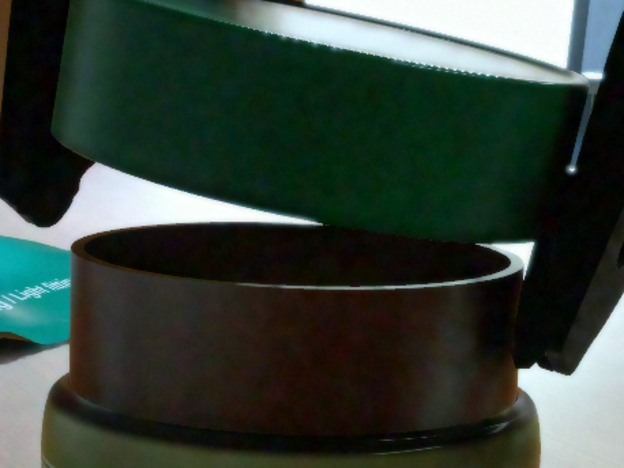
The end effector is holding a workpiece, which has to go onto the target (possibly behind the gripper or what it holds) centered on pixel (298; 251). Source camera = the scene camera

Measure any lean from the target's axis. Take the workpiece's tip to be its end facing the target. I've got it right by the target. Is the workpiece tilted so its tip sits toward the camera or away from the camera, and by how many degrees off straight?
Tip away from the camera, 2.4°

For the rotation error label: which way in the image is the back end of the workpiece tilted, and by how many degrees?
Right, 9.2°

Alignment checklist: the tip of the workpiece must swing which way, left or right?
right

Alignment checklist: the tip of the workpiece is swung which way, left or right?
left
